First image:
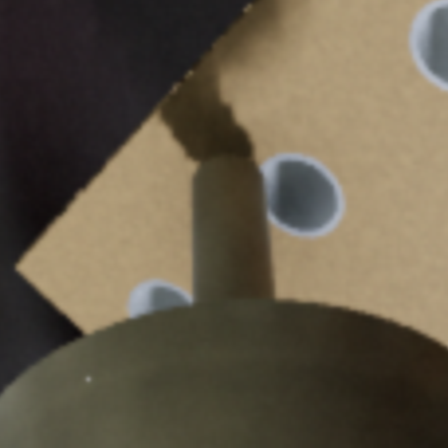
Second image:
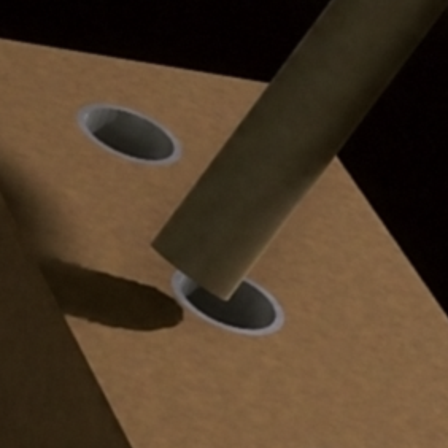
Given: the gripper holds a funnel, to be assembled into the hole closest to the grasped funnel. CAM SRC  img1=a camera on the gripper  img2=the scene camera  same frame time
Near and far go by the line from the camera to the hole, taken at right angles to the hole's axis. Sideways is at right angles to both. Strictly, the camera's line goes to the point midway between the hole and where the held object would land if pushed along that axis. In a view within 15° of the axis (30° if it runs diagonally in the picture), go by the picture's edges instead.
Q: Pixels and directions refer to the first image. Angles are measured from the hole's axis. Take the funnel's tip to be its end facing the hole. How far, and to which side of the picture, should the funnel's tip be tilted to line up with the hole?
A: 24° to the right
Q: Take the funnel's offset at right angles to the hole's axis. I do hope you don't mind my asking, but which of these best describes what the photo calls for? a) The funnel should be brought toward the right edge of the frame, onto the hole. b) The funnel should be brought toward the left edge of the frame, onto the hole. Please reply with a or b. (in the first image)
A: a
